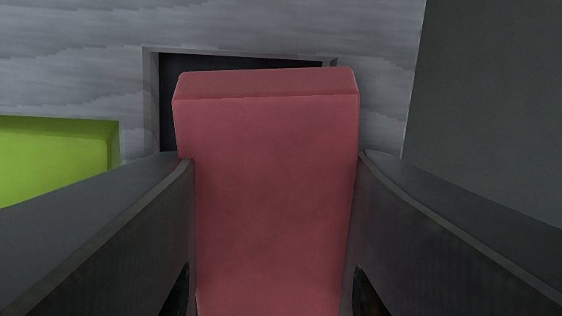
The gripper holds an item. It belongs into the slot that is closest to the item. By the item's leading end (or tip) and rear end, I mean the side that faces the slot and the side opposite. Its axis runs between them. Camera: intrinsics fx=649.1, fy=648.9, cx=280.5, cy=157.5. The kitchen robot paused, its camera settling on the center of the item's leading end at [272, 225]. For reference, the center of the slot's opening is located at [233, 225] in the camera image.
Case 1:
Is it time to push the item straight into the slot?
Not yet. Swing the item's rear end 6 degrees toward the camera, pivoting on its leading end. Roll it 6 degrees clockwise, as seen from its rear end. Move the item 5.1 mm left and 2.0 mm away from the camera. Then push it straight in.

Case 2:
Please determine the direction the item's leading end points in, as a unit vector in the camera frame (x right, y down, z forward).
[-0.02, -0.51, 0.86]

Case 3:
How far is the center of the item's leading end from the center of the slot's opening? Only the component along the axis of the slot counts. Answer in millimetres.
3.5 mm

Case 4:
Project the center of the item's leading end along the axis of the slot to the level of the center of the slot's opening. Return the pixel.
[271, 212]

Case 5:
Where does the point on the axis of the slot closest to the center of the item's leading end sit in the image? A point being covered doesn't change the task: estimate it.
[232, 239]
